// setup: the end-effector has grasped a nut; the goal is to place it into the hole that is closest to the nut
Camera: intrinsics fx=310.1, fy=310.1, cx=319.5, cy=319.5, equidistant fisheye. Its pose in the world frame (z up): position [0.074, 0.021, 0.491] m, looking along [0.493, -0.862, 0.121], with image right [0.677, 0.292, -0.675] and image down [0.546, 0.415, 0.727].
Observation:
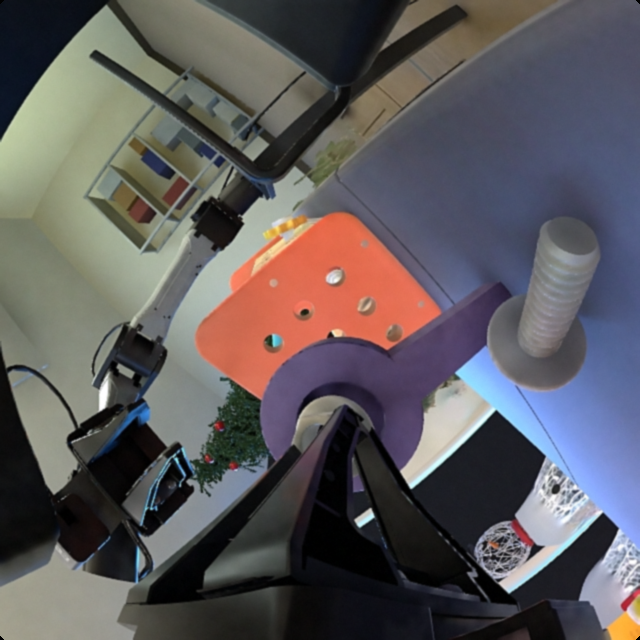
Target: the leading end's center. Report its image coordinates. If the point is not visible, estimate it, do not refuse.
(335, 438)

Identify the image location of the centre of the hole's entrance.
(340, 424)

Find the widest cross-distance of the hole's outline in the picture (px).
90 px

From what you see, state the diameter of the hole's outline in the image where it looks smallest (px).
82 px

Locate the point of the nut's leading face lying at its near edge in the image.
(345, 397)

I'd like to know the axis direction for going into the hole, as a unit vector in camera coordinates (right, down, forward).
[0.13, -0.04, 0.99]

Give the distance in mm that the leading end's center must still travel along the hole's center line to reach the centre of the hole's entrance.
9 mm

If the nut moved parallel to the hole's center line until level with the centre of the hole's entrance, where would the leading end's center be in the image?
(337, 429)

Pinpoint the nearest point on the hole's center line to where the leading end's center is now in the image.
(338, 433)

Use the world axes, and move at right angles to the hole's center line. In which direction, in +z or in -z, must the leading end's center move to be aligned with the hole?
-z

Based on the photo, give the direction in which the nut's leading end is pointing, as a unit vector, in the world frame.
[0.83, -0.54, -0.14]

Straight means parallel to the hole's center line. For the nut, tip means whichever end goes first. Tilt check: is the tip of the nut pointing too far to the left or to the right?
right

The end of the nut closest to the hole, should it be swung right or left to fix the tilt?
It should be swung left.

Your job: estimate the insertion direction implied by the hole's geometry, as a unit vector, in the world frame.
[0.55, -0.83, 0.00]

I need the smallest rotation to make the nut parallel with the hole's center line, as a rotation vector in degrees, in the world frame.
[-7, -5, -23]

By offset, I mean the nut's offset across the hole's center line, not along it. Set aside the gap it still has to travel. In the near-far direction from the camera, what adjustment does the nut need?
Move it nearer the camera.

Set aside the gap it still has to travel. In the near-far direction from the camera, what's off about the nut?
It's too far from the camera.

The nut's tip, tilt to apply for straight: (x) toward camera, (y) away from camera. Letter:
x
